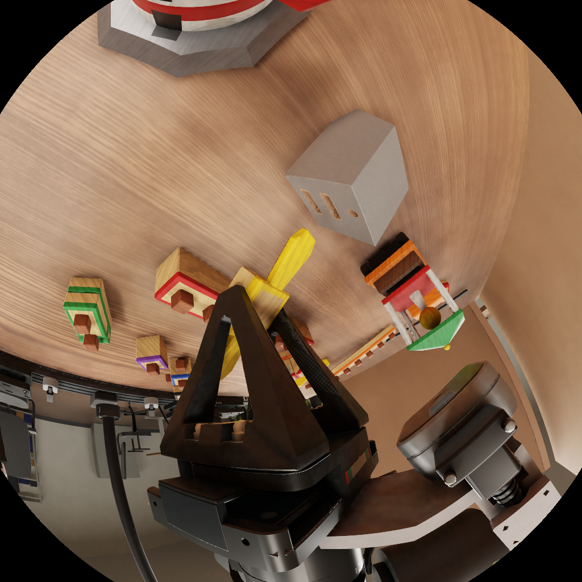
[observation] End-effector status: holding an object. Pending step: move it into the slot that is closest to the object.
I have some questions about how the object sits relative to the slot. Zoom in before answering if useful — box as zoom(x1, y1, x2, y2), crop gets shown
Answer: zoom(190, 160, 390, 360)
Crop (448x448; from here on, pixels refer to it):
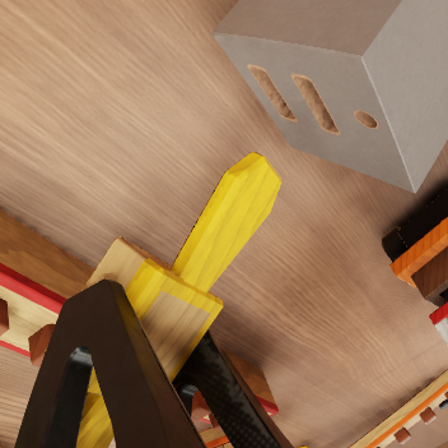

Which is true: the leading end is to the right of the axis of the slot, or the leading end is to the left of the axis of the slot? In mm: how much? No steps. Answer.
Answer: left, 1.3 mm

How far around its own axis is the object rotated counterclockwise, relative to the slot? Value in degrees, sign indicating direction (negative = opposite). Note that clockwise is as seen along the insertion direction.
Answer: -9

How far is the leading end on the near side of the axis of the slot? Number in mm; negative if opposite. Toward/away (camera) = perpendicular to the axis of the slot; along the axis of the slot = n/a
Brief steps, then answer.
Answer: Leading end at (268, 164), slot at (316, 105)
Gap along the axis ≈ 21.2 mm
Pushed straight in, it lands at (316, 97)
Its miss has a component of 6.2 px to the near side
Scale that way ≈ 1.72 px/mm
Offset = 6.2 / 1.72 = 3.6 mm
Answer: 3.6

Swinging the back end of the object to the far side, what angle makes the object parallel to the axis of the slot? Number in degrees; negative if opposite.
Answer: -5
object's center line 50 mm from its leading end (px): (146, 344)
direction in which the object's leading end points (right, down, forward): [0.56, -0.83, -0.04]
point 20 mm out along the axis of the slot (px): (272, 167)
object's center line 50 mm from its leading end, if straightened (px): (142, 346)
